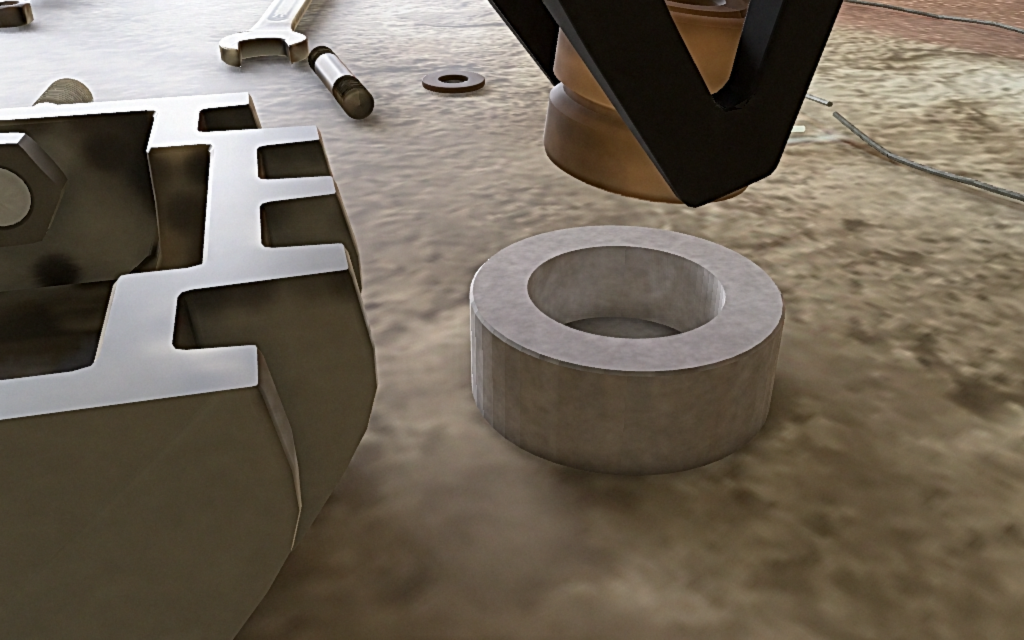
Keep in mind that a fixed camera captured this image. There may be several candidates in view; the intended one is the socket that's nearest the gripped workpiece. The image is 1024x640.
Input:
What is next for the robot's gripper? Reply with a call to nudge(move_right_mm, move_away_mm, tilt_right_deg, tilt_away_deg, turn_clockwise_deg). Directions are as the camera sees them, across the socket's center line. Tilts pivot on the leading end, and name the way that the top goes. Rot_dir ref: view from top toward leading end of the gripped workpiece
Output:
nudge(-1.9, 4.9, -7, 0, 0)

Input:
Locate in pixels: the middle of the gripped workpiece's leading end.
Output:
x=645, y=164

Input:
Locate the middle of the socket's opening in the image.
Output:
x=625, y=288

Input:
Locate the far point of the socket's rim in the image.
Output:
x=628, y=246

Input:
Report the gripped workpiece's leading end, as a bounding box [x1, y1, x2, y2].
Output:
[542, 127, 750, 208]

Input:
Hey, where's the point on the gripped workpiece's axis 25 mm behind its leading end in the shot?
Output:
x=679, y=3

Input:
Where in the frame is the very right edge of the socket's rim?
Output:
x=725, y=294

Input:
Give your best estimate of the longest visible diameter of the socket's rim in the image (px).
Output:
198 px

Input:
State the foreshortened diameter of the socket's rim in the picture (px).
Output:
91 px

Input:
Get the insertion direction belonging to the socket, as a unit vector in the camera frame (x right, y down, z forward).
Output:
[0.00, 0.87, 0.50]

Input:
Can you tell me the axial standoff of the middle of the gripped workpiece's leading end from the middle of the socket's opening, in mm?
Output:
25 mm

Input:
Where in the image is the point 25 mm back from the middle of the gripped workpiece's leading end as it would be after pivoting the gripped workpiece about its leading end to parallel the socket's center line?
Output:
x=658, y=1

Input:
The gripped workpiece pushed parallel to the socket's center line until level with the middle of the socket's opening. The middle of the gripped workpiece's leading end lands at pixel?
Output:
x=635, y=302

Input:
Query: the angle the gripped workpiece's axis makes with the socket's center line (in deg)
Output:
7°
